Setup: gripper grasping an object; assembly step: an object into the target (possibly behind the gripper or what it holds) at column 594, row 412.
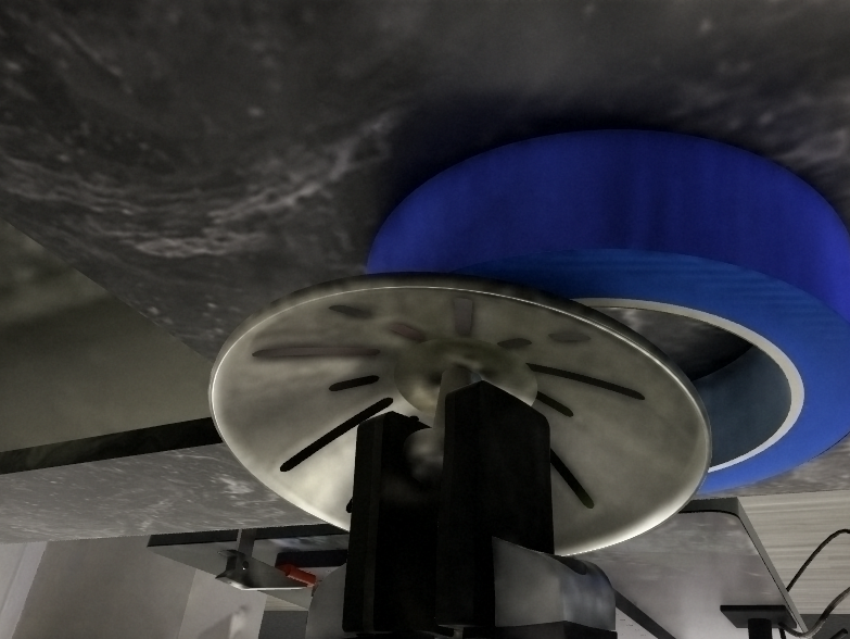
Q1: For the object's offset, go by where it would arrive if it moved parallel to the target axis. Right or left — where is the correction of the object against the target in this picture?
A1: Right
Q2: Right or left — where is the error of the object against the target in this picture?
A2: Left
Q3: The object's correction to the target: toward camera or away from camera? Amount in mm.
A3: Away from camera, 20.4 mm.
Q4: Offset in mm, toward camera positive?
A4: 20.4 mm
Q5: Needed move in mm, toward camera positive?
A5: -20.4 mm
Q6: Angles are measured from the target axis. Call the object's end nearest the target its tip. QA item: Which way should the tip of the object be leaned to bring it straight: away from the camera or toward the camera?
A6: The tip should be leaned 8° toward the camera.
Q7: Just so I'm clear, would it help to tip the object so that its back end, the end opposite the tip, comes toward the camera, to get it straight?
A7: No
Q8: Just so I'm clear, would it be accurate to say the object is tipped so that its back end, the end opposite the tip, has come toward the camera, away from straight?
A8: Yes
